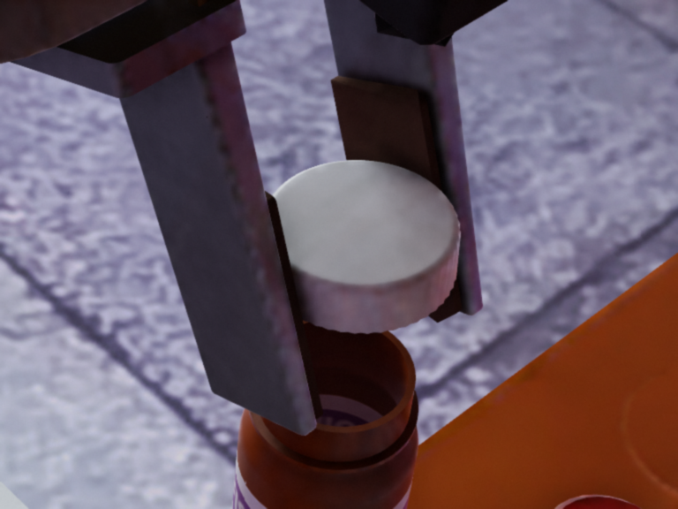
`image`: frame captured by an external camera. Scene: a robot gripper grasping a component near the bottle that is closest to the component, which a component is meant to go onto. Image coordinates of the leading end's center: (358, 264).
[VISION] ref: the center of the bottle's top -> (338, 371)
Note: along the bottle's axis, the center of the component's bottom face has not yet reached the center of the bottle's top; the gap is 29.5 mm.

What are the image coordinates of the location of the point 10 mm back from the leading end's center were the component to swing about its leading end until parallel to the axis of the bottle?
(364, 226)

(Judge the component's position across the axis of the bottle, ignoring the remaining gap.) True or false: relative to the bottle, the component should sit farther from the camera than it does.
False

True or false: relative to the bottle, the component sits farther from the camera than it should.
True

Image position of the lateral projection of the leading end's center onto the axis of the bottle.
(352, 268)

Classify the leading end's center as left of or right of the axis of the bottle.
Right

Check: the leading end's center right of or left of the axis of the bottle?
Right

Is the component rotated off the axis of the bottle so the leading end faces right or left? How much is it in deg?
4 deg right

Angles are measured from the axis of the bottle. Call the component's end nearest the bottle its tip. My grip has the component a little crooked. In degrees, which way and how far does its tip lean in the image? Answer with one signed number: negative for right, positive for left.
-4°

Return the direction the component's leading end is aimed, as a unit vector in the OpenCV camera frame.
[-0.03, 0.74, 0.68]

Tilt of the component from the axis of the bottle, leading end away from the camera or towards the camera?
Towards

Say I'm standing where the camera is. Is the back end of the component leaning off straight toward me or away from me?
Away
